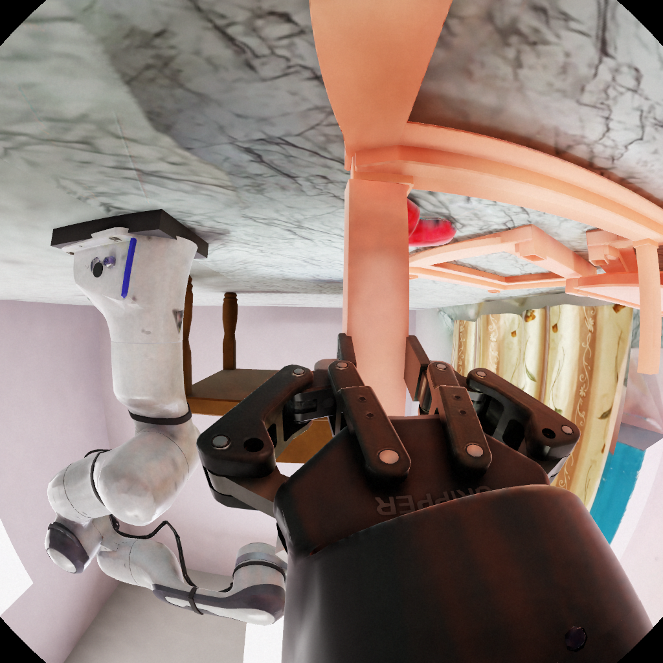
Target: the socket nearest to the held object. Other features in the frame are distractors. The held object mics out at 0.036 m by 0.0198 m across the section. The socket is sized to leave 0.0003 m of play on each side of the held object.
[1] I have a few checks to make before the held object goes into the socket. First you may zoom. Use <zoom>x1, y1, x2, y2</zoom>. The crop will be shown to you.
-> <zoom>220, 90, 510, 380</zoom>
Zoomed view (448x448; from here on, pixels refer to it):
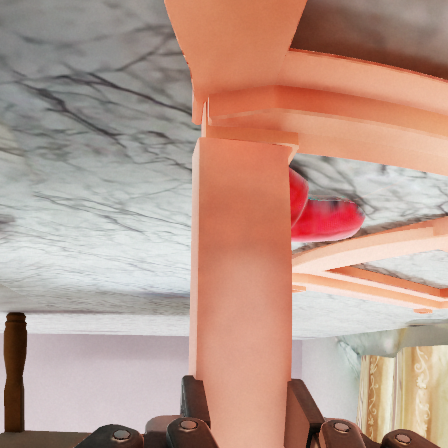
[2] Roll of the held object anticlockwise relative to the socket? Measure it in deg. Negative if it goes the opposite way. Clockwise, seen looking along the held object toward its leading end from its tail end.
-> -5
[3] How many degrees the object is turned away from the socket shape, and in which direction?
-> 5° clockwise
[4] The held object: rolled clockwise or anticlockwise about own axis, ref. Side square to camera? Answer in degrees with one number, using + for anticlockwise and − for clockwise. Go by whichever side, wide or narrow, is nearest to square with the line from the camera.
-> -13
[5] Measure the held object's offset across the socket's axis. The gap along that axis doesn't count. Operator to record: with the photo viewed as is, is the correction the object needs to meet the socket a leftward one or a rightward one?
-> Rightward
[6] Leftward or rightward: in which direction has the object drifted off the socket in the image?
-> Leftward
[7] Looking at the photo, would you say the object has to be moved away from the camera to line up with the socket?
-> Yes
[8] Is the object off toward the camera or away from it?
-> toward
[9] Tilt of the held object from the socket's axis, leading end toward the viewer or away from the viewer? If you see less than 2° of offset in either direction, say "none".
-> none
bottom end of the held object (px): [239, 151]
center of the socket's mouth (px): [248, 152]
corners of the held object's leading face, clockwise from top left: [198, 136], [289, 146], [274, 166], [191, 158]
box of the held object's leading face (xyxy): [191, 136, 289, 166]
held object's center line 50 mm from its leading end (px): [240, 270]
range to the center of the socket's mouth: 21.1 cm
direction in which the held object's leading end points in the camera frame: [0.02, -1.00, -0.01]
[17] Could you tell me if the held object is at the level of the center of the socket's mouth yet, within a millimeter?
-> no
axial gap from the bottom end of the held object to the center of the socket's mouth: 6.7 mm
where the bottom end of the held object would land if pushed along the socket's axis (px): [238, 137]
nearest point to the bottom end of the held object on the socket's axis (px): [249, 165]
